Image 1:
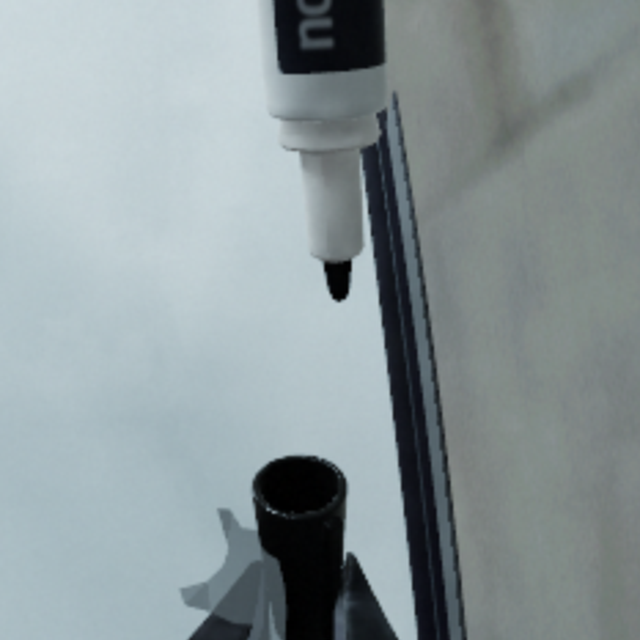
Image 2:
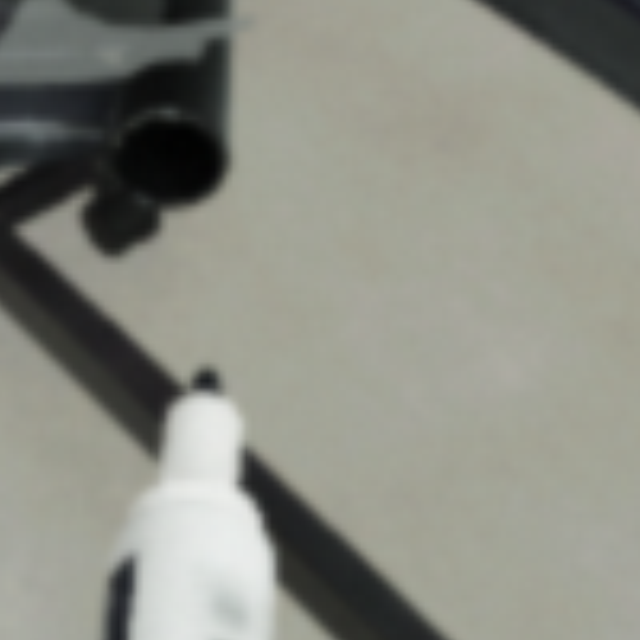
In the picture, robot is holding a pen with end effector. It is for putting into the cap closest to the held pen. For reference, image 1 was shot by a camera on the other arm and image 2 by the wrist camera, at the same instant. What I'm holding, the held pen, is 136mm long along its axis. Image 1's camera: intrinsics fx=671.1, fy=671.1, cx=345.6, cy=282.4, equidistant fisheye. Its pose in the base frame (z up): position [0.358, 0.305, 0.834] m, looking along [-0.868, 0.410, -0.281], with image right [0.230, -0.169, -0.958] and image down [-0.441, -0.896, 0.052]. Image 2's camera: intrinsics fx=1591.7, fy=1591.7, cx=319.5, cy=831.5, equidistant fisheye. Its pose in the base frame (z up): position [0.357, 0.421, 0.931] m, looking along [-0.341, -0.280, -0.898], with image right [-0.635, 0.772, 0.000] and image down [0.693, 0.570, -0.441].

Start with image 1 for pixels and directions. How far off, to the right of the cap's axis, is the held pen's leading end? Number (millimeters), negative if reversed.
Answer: 5.9

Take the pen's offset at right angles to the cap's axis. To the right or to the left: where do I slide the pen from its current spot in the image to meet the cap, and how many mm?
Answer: To the left, 5.9 mm

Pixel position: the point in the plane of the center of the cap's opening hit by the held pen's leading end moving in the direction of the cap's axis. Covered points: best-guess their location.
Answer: (337, 452)

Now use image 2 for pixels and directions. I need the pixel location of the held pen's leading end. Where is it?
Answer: (207, 371)

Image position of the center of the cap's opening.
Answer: (165, 161)

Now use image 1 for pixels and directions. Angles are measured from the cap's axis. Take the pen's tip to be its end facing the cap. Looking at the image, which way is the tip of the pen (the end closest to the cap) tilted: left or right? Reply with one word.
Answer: right

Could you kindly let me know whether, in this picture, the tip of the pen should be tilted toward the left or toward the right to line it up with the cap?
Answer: The tip should be tilted toward the left.

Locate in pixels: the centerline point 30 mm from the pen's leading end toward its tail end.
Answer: (325, 79)

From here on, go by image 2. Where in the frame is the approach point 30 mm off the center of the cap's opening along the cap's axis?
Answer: (142, 340)

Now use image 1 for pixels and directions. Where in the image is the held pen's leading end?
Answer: (339, 300)

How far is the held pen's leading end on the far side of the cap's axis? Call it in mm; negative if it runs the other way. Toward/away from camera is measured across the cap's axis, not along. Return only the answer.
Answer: 7.5

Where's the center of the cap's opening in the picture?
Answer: (299, 484)

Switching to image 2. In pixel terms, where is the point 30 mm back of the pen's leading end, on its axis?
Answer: (190, 582)

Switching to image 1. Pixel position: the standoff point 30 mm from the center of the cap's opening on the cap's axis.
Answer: (294, 305)

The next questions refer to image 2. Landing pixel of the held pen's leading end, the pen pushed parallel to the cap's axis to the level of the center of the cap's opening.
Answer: (220, 212)
